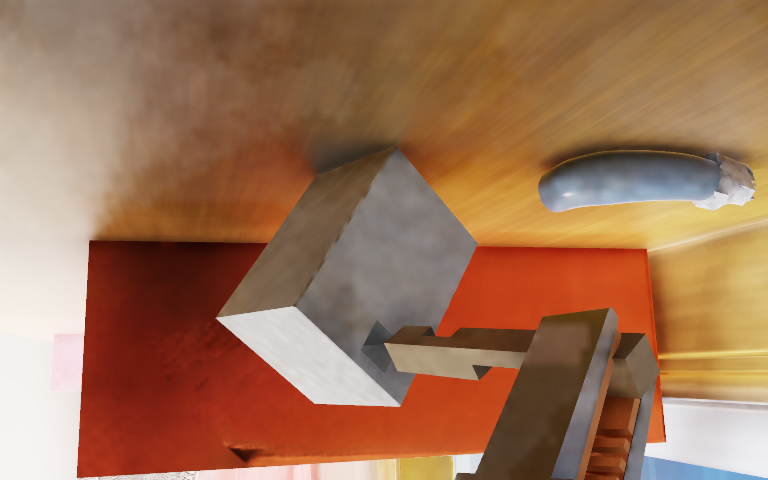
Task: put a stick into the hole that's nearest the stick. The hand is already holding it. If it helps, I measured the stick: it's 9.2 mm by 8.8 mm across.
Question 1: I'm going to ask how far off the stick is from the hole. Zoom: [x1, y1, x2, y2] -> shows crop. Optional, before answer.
[310, 260, 520, 470]
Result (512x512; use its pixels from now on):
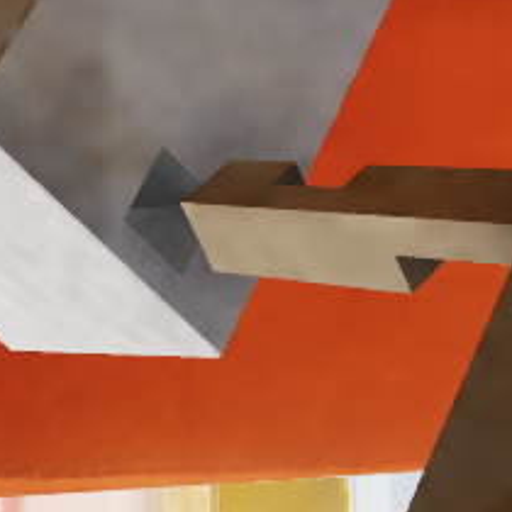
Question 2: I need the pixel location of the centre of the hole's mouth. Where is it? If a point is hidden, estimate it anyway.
(172, 211)
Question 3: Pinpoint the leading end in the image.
(222, 215)
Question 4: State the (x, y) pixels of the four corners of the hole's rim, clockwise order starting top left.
(163, 145), (220, 202), (182, 276), (123, 219)
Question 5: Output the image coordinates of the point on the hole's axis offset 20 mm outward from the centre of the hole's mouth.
(294, 203)
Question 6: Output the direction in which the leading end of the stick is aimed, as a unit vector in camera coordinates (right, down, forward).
[-0.62, 0.08, 0.78]
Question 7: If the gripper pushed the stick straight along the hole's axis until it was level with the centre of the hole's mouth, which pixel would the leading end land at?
(171, 217)
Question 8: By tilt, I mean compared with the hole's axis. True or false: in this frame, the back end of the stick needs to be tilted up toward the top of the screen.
True
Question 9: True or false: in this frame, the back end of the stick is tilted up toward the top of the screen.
False
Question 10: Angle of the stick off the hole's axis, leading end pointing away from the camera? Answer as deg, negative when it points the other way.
+3
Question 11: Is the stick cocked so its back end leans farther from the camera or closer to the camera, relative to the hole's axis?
closer
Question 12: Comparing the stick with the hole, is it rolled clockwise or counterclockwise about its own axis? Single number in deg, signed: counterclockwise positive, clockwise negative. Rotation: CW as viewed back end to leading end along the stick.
-20
